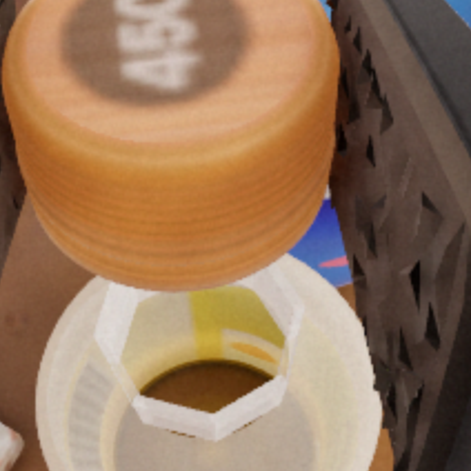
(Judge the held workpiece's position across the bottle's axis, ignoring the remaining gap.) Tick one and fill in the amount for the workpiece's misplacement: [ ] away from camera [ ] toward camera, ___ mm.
Away from camera, 11.3 mm
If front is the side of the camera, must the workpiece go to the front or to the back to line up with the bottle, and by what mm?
To the front, 11.3 mm.
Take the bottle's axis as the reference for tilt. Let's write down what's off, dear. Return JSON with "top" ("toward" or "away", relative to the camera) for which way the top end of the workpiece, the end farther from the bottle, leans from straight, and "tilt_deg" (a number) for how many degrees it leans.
{"top": "away", "tilt_deg": 11.1}
